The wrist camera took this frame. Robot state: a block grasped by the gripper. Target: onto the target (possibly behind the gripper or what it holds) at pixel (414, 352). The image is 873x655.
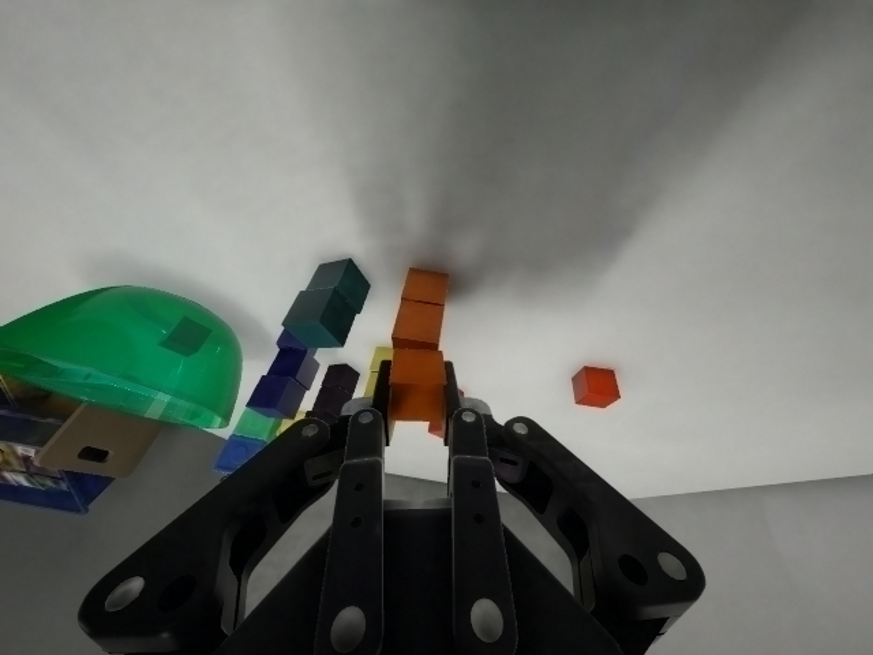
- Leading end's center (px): [417, 367]
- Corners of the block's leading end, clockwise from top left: [393, 347], [443, 349], [438, 385], [393, 384]
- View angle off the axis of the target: 61°
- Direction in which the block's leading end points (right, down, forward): [-0.05, -0.53, 0.85]
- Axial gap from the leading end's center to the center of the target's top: 9.4 mm
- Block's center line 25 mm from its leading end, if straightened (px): [408, 413]
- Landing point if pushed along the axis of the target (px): [420, 352]
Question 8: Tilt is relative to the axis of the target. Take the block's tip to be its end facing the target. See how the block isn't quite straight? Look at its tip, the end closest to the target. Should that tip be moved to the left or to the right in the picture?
Right
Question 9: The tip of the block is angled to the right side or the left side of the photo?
It is angled to the left side.
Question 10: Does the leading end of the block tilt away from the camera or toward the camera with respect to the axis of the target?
Away
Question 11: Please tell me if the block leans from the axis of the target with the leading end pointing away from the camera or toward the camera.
Away
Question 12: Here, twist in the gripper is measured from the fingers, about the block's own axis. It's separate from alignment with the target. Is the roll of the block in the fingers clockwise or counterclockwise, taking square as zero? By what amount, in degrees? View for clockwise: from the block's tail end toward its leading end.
Clockwise, 2°
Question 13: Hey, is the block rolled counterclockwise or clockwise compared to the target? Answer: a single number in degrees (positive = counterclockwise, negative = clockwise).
-1
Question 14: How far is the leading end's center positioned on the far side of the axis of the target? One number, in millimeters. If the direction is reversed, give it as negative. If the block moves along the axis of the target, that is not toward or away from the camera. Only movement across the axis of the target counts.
-0.5
